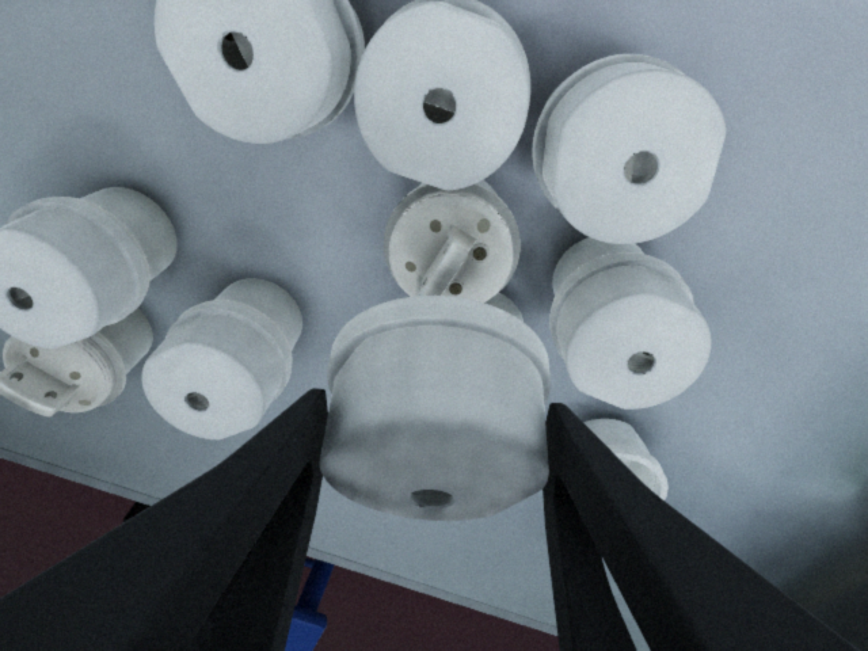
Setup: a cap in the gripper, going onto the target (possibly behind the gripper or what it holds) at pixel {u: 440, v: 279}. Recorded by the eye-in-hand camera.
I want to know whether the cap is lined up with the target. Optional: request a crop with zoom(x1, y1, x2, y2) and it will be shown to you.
zoom(190, 230, 570, 610)
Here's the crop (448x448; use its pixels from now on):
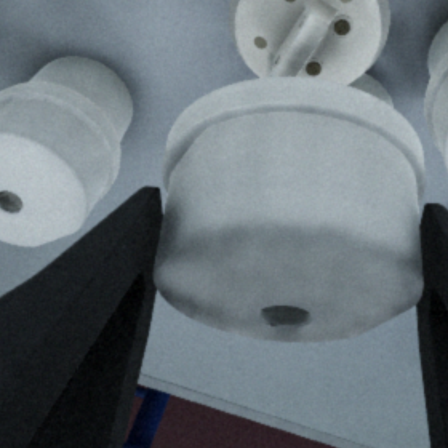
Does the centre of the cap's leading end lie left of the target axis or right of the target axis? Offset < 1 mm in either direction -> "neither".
Right
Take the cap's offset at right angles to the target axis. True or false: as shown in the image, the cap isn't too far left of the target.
True
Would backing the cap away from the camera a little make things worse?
Yes
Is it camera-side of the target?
No.
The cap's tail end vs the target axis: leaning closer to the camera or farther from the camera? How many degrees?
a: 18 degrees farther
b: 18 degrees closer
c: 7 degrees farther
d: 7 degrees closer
a
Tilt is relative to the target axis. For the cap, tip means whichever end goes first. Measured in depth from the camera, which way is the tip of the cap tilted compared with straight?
Toward the camera
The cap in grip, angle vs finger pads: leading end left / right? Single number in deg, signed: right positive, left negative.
0
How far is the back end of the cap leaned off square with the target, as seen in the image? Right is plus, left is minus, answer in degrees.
3°
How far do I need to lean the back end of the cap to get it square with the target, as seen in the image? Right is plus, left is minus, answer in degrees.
-3°
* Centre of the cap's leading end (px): (293, 164)
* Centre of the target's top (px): (295, 57)
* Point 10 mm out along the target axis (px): (293, 74)
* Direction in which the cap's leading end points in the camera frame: [0.05, -0.75, 0.66]
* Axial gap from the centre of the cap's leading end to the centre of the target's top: 45.3 mm
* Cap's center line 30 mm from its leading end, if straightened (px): (281, 275)
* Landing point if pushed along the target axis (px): (305, 64)
